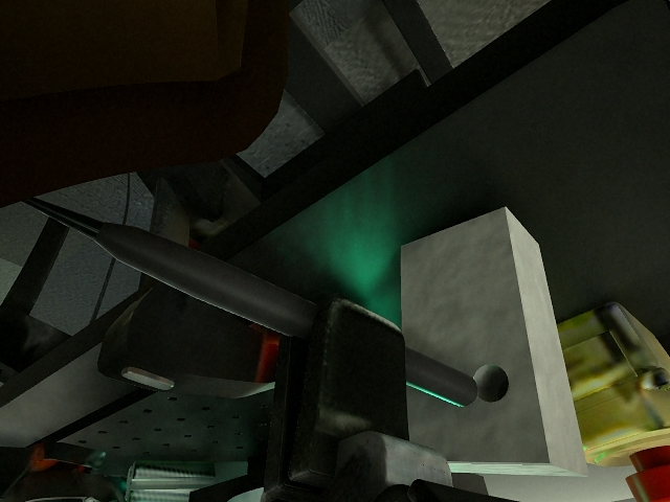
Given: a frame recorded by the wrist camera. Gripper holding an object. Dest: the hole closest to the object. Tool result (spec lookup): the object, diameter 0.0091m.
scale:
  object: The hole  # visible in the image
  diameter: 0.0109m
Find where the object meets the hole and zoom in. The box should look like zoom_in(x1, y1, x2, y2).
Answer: zoom_in(390, 340, 520, 470)
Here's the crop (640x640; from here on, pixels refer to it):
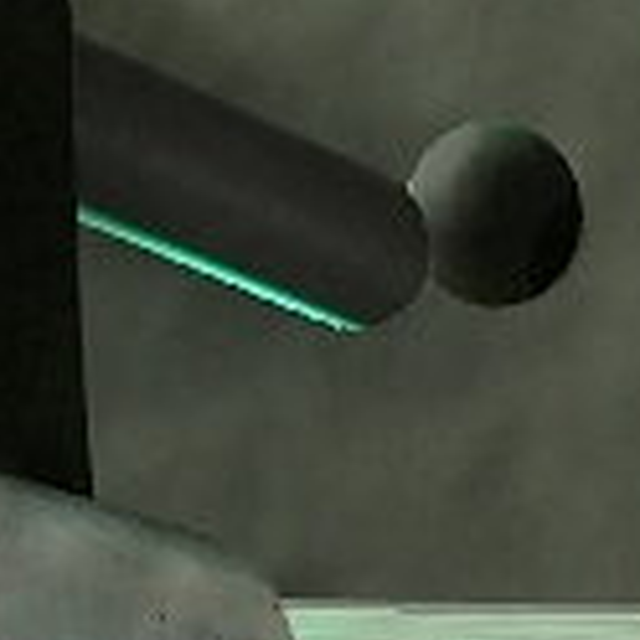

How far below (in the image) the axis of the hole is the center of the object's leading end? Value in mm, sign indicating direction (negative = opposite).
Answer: 5.2

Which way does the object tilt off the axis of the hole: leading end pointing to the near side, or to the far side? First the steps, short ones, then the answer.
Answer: If it were straight, the object would be seen about 29° from end-on
It's seen about 42° from end-on
Its tail end leans 42 - 29 = 13° to the far side, so its leading end points to the near side
So: Near side

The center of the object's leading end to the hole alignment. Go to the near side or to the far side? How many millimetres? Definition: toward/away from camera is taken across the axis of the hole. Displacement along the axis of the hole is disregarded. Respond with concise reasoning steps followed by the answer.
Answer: Leading end at [384, 258], hole at [491, 212]
Gap along the axis ≈ 5.1 mm
Pushed straight in, it lands at [424, 277]
Its miss has a component of 37.4 px to the far side
Scale that way ≈ 16.31 px/mm
Offset = 37.4 / 16.31 = 2.3 mm
So: Near side, 2.3 mm

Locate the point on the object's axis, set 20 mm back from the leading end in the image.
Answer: [140, 152]

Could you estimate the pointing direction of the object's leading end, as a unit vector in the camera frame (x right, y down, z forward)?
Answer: [0.80, 0.43, 0.40]

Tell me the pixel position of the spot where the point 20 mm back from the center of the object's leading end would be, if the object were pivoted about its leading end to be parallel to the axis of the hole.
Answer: [202, 176]

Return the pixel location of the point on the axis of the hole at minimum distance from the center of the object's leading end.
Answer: [452, 191]
